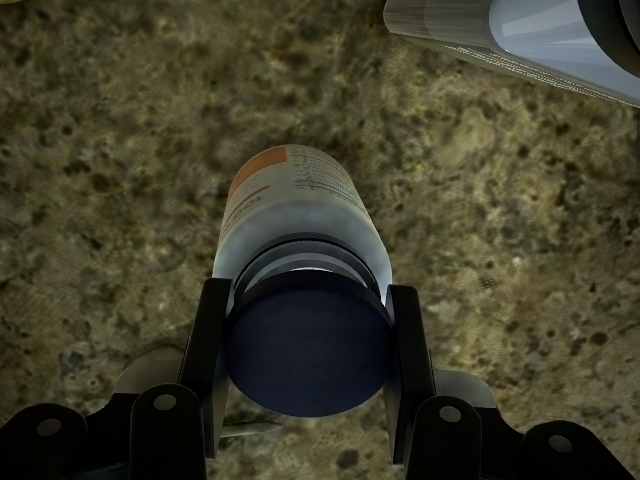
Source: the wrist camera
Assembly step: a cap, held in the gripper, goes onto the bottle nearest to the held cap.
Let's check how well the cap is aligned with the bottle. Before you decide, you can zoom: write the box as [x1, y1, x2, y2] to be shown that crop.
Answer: [170, 220, 410, 460]
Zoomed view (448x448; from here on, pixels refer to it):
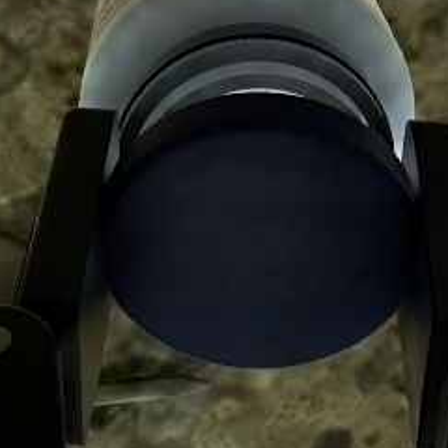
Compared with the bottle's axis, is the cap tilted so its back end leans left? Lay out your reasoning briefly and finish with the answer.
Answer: Leading end at [259, 221]
10 mm back along its center line: [258, 277]
If it were straight, that would be at [265, 262]
The difference has a component of 8.6 px left
At about 8.67 px/mm, that's 8.6 / 8.67 = 1.0 mm
Its back end leans asin(1.0 / 10) = 6° that way, so its leading end points right
Answer: yes
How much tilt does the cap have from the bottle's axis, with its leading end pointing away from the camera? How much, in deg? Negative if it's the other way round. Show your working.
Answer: If it were straight, the cap would be seen about 28° from end-on
It's seen about 40° from end-on
Its back end leans 40 - 28 = 12° away from the camera, so its leading end points towards the camera
Answer: -12
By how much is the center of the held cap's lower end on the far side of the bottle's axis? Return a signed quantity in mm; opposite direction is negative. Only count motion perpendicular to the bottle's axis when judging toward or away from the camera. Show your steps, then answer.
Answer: Leading end at [259, 221], bottle at [257, 192]
Gap along the axis ≈ 9.4 mm
Pushed straight on, it lands at [255, 188]
Its miss has a component of 4.5 px towards the camera
Scale that way ≈ 6.95 px/mm
Offset = 4.5 / 6.95 = 0.6 mm
Answer: -0.6
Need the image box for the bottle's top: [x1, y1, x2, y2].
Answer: [129, 73, 383, 303]
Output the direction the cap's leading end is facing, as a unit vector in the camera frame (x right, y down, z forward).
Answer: [0.00, -0.52, 0.86]
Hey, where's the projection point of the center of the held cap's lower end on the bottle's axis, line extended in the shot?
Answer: [261, 226]
